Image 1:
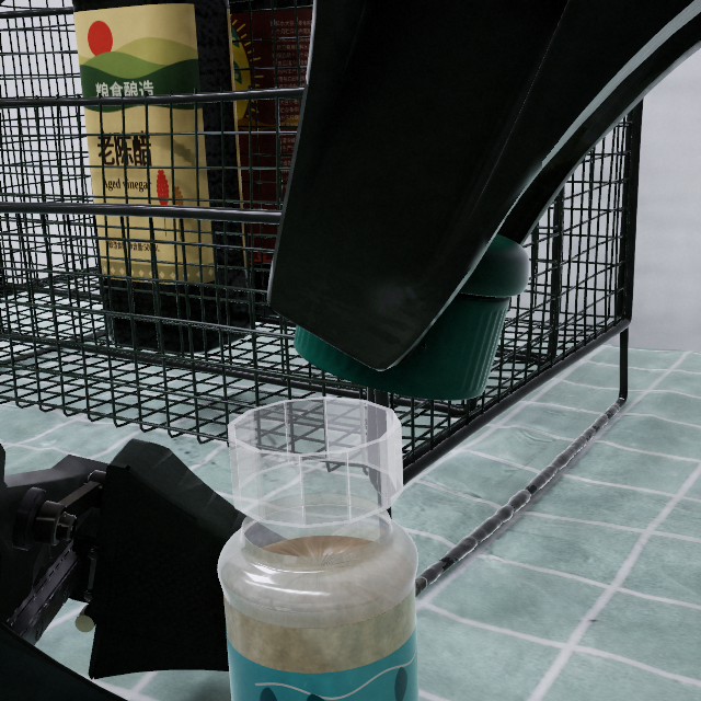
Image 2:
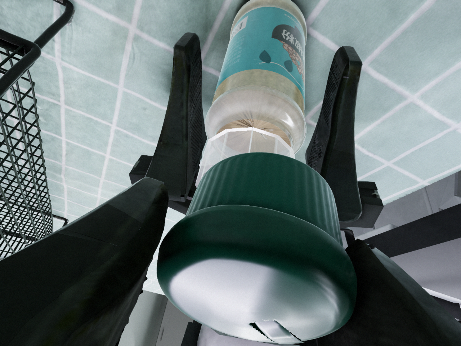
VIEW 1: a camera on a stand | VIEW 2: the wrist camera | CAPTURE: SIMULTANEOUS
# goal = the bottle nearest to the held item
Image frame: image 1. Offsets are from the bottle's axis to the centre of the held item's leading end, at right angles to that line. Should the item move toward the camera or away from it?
away
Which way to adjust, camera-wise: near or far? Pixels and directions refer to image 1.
Far.
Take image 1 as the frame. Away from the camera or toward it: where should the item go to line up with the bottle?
Away from it
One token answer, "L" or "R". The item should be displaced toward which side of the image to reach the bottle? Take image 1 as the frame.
L
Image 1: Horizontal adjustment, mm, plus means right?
-14 mm
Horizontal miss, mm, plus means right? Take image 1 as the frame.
14 mm
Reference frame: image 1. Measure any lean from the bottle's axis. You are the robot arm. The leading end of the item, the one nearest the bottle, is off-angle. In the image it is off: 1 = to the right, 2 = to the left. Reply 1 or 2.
2
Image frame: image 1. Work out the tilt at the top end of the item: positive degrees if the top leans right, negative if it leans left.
+15.1°
